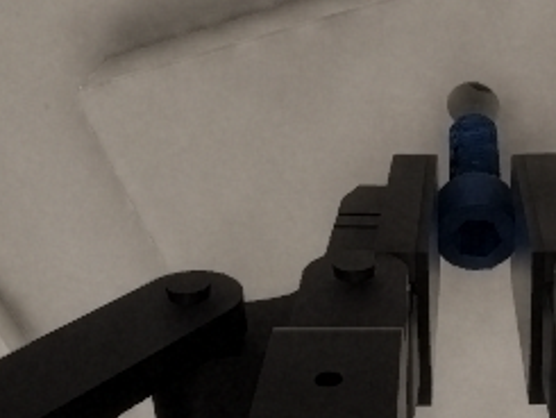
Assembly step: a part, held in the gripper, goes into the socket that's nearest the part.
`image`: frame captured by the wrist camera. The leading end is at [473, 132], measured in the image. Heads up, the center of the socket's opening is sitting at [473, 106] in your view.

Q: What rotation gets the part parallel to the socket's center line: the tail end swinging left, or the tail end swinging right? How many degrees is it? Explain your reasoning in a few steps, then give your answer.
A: Leading end at [473, 132]
20 mm back along its center line: [474, 203]
If it were straight, that would be at [450, 196]
The difference has a component of 25.1 px right
At about 6.52 px/mm, that's 25.1 / 6.52 = 3.8 mm
Its tail end leans asin(3.8 / 20) = 11° that way, so its leading end points left
Answer: left, 11°
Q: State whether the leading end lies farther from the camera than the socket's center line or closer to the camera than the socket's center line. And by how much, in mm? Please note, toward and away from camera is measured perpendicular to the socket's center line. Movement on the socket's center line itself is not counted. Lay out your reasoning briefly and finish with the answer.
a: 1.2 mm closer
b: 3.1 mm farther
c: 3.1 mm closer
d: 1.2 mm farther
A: Leading end at [473, 132], socket at [473, 106]
Gap along the axis ≈ 2.8 mm
Pushed straight in, it lands at [475, 124]
Its miss has a component of 15.9 px farther from the camera
Scale that way ≈ 5.05 px/mm
Offset = 15.9 / 5.05 = 3.1 mm
Answer: b
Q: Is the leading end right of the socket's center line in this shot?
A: yes
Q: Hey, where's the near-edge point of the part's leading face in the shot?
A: [480, 112]
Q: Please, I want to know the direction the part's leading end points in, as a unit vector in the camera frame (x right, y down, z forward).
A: [-0.02, -0.50, 0.87]
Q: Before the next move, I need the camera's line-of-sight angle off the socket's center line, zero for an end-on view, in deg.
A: 30°
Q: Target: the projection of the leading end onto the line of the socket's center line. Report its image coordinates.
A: [470, 114]
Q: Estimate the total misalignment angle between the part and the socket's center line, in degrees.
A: 11°
